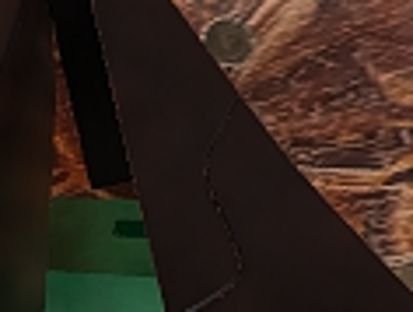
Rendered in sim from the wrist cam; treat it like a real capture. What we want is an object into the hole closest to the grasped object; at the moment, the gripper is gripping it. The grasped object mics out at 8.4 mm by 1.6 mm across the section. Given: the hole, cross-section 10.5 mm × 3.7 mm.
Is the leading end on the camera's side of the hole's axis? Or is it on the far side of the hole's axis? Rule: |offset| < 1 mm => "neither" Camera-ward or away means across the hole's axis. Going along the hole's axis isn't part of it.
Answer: neither
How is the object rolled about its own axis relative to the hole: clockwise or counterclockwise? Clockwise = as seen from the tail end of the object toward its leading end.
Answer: counterclockwise
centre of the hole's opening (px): (144, 228)
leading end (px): (116, 182)
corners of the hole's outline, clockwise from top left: (116, 218), (177, 221), (174, 239), (111, 236)
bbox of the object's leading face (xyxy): [90, 174, 142, 191]
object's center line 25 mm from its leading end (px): (88, 47)
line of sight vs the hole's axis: 45°
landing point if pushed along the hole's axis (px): (128, 230)
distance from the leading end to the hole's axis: 2.6 mm
